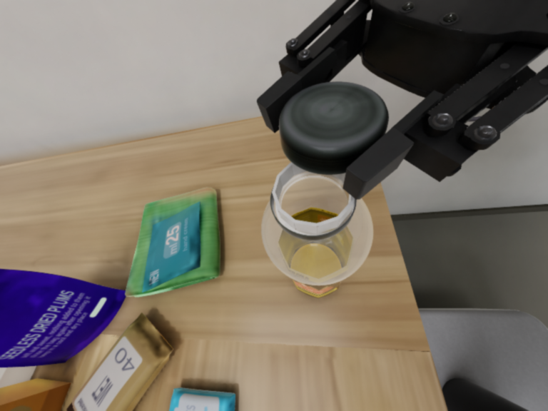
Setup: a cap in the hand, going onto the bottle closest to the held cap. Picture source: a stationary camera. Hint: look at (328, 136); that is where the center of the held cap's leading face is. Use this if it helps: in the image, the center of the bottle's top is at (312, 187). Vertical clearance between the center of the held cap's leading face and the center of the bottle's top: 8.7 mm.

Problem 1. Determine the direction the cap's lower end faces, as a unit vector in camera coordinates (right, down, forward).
[0.16, 0.46, 0.87]
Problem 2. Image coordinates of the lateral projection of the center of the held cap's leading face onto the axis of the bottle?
(312, 176)
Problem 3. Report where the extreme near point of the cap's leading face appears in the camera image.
(328, 175)
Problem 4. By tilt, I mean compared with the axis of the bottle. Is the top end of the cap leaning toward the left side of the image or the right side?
Right side
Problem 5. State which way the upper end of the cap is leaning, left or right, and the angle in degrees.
Right, 2 degrees
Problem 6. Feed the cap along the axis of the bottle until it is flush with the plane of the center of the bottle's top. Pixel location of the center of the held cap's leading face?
(327, 150)
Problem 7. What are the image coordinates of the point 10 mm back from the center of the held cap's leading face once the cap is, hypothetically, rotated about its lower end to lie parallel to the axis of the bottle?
(329, 116)
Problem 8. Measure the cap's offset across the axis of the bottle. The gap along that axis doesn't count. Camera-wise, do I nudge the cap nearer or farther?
nearer
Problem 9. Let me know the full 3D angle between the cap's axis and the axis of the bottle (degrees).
2°
